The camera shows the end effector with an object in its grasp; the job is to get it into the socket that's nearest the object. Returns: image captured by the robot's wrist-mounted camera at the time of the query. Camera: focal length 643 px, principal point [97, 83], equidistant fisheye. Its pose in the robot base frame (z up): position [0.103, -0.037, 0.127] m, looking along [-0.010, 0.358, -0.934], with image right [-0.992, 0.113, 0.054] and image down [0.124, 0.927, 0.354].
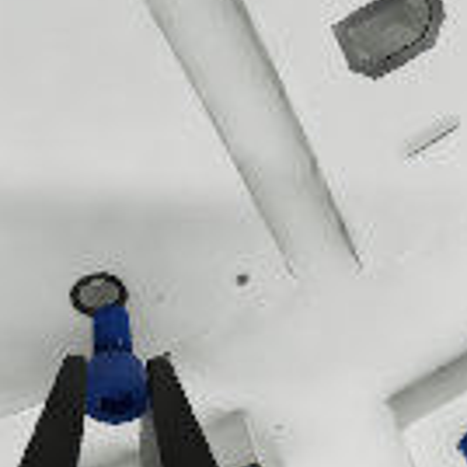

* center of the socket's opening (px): [98, 296]
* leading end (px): [110, 317]
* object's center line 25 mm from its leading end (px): [116, 389]
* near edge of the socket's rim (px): [97, 280]
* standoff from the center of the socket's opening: 1 mm
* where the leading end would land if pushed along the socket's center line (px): [110, 315]
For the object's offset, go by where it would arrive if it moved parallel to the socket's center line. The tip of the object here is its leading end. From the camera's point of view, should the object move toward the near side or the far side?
Toward the near side.
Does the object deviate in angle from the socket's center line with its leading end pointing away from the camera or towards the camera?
away
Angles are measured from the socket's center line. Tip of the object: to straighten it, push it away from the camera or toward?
Toward
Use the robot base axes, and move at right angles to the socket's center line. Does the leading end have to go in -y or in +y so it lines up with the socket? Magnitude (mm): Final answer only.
-y, 6 mm
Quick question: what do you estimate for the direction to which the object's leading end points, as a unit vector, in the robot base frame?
[-0.01, 0.14, -0.99]
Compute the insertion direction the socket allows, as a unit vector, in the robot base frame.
[0.00, 0.00, -1.00]
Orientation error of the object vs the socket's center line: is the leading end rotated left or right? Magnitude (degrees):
right, 1°
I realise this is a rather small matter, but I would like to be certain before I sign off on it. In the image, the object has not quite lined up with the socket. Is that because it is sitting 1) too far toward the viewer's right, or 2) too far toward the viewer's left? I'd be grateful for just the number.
1
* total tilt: 8°
